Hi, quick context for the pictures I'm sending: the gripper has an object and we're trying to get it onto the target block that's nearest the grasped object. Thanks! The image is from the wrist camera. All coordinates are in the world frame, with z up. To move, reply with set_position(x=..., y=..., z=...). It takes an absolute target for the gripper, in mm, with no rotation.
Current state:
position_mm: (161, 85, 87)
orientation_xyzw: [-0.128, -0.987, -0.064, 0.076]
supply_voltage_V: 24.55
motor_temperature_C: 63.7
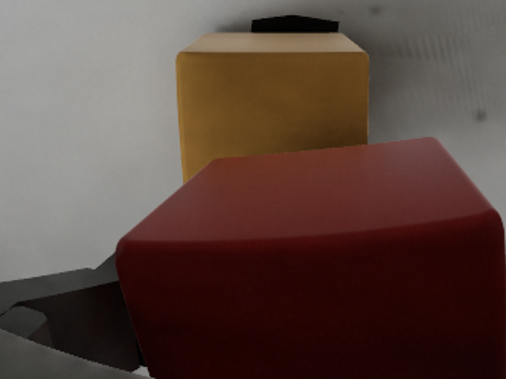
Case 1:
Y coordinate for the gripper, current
85 mm

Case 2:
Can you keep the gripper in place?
set_position(x=161, y=85, z=87)
